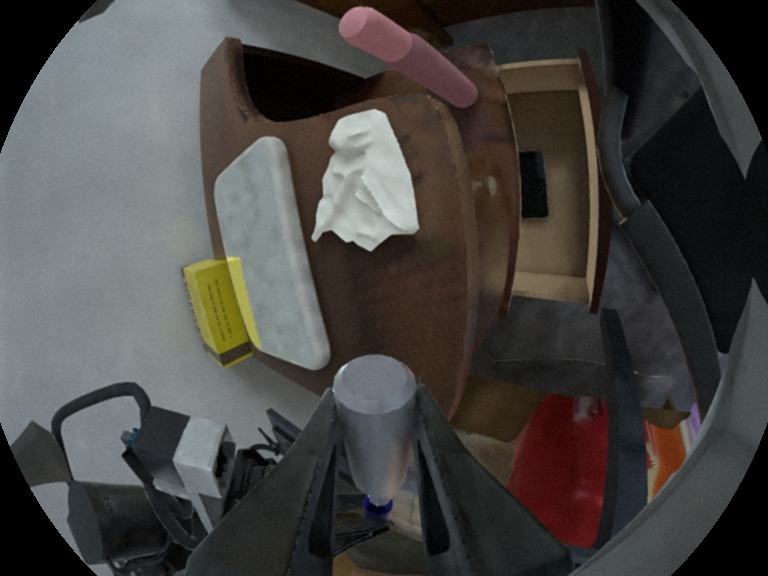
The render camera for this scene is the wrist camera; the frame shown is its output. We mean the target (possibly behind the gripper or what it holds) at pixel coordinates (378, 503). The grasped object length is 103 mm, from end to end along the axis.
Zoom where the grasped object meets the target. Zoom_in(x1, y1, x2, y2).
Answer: zoom_in(330, 440, 430, 540)
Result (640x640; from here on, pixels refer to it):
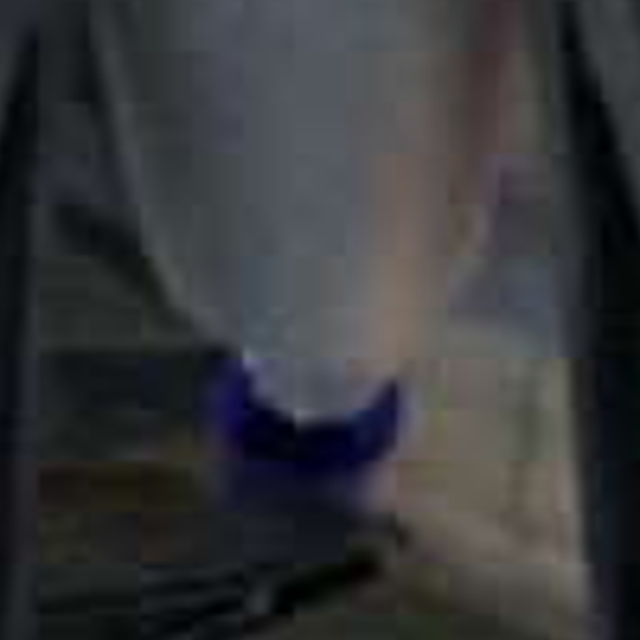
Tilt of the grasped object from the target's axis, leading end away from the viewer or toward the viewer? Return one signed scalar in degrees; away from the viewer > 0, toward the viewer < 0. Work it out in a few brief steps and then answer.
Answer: Leading end at (319, 357)
50 mm back along its center line: (303, 113)
If it were straight, that would be at (378, 70)
The difference has a component of 52.4 px toward the viewer
At about 11.47 px/mm, that's 52.4 / 11.47 = 4.6 mm
Its tail end leans asin(4.6 / 50) = 5° that way, so its leading end points away from the viewer
=> 5
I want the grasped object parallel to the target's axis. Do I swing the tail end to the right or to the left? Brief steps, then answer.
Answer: Leading end at (319, 357)
50 mm back along its center line: (303, 113)
If it were straight, that would be at (378, 70)
The difference has a component of 63.8 px to the left
At about 14.57 px/mm, that's 63.8 / 14.57 = 4.4 mm
Its tail end leans asin(4.4 / 50) = 5° that way, so its leading end points to the right
=> right
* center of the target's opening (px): (307, 403)
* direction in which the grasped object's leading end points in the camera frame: [0.01, 0.89, 0.45]
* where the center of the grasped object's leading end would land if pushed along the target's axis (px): (310, 399)
